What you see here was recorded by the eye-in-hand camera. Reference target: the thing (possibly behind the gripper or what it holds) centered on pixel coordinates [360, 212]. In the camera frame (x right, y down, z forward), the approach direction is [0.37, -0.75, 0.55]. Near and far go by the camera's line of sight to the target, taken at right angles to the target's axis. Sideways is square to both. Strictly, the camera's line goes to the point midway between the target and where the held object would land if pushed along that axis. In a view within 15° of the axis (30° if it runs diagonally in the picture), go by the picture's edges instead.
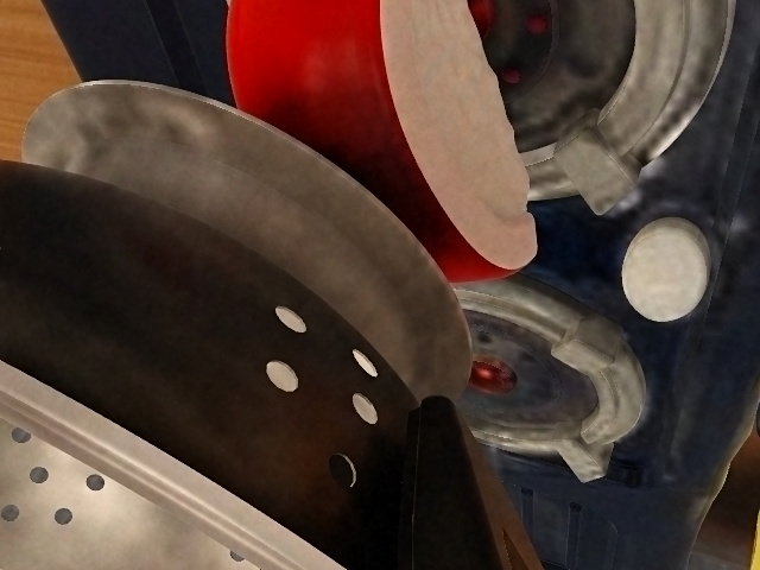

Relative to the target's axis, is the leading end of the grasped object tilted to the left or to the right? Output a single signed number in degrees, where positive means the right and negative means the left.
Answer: 1

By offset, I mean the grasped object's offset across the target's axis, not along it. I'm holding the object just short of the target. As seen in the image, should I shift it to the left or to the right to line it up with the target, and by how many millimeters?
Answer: To the right, 9 mm

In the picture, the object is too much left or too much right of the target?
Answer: Too much left

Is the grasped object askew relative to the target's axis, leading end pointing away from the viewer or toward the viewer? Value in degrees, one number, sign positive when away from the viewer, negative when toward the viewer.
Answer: -1

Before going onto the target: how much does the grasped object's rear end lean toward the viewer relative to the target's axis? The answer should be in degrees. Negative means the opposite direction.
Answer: -1
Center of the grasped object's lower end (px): (243, 279)
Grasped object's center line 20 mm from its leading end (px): (155, 414)
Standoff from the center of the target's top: 17 mm
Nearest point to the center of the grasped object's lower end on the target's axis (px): (307, 307)
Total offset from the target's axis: 9 mm
